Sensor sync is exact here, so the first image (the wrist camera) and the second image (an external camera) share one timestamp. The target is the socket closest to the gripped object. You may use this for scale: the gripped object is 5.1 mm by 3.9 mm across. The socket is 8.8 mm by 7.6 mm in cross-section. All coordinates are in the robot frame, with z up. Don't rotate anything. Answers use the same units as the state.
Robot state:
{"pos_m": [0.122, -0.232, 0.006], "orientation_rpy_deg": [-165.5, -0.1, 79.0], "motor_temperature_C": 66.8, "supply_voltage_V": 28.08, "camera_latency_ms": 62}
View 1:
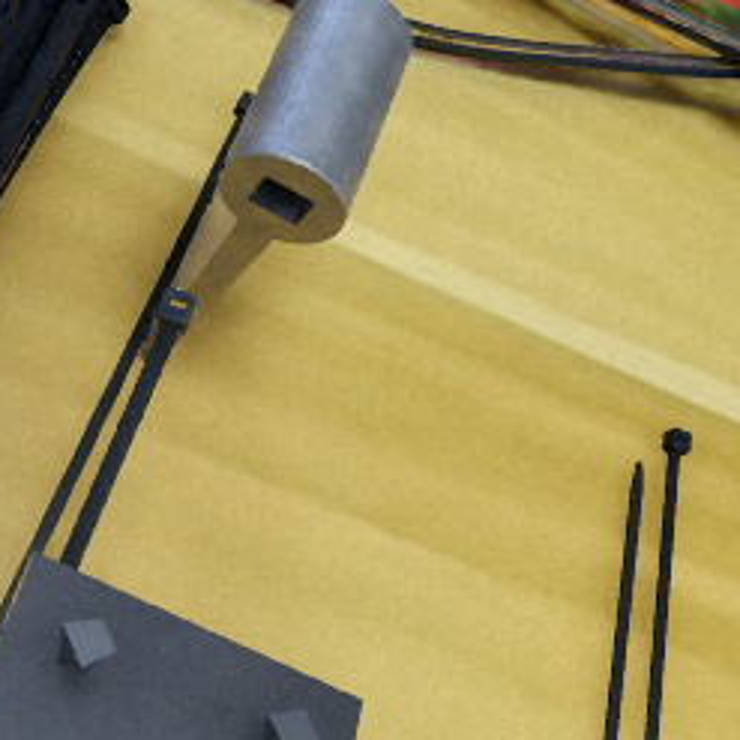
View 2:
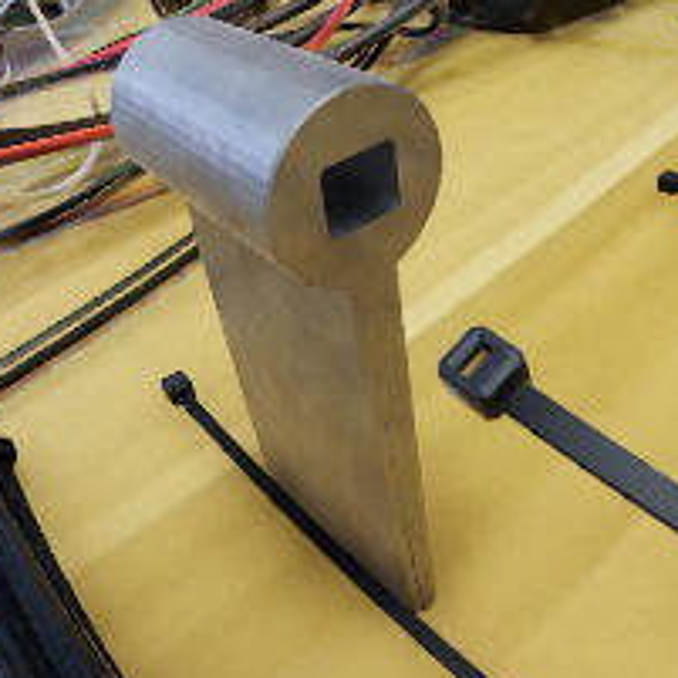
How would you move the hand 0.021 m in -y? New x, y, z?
[0.122, -0.253, 0.006]
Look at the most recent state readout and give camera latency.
62 ms
